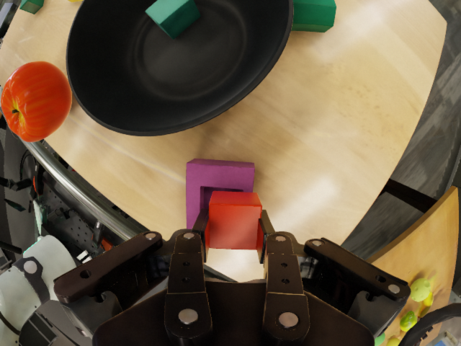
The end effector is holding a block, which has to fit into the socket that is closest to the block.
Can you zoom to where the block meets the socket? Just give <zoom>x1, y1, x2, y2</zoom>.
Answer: <zoom>160, 140, 290, 270</zoom>
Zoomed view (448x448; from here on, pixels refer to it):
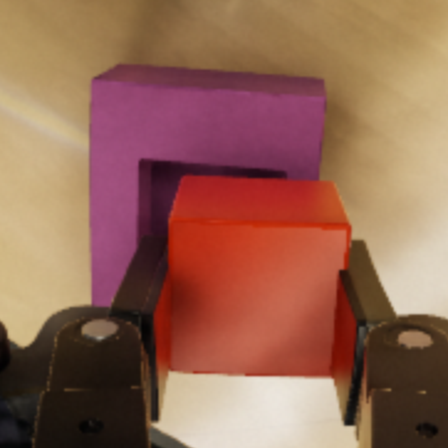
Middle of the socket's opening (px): [208, 234]
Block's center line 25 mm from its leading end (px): [256, 300]
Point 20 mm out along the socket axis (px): [195, 270]
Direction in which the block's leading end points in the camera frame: [0.01, -0.21, 0.98]
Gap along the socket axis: 6.9 mm
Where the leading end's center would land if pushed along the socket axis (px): [257, 236]
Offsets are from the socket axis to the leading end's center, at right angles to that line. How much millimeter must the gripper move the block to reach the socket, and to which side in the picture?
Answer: 10.8 mm to the left
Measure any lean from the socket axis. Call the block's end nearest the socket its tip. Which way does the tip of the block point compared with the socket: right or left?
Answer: Left
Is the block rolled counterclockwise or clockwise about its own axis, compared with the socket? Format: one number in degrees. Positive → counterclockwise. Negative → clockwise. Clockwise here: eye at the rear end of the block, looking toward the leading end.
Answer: 1
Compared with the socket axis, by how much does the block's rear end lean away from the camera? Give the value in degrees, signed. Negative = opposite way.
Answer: -2
